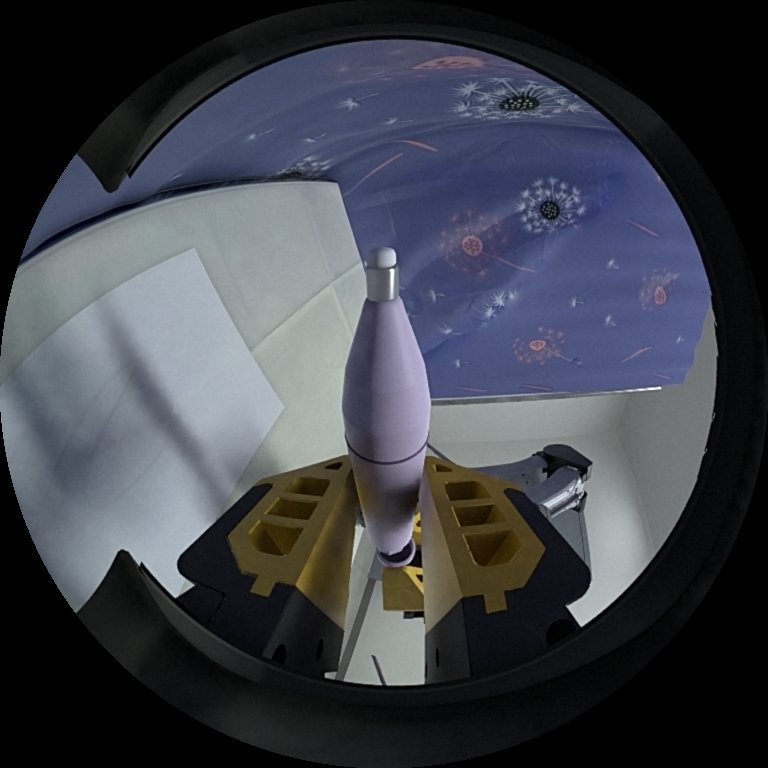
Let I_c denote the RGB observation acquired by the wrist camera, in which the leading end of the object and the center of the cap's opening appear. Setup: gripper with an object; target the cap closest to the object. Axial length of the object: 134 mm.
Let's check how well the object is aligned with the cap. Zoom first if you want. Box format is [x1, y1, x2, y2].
[330, 470, 430, 570]
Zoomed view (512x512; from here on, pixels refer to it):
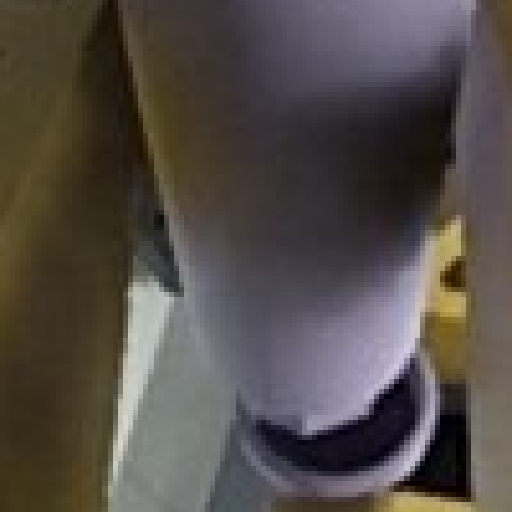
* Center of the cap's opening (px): [335, 394]
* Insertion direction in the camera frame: [0.03, 0.73, 0.68]
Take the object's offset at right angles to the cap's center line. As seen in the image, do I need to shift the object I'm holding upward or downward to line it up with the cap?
downward
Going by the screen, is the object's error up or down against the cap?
The error is up on the screen.
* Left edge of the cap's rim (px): [247, 395]
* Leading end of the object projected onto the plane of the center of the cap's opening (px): [308, 368]
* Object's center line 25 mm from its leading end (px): [305, 275]
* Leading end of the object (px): [307, 360]
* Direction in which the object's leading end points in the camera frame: [0.03, 0.79, 0.61]
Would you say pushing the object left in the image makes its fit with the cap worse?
Yes
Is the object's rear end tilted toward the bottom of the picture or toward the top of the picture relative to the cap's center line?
Up
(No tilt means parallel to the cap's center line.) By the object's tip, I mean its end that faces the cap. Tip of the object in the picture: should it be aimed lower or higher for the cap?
higher
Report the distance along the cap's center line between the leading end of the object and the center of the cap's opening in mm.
Can't tell exactly from nearly end-on: probably 0 to 7 mm. A look from the side would help.
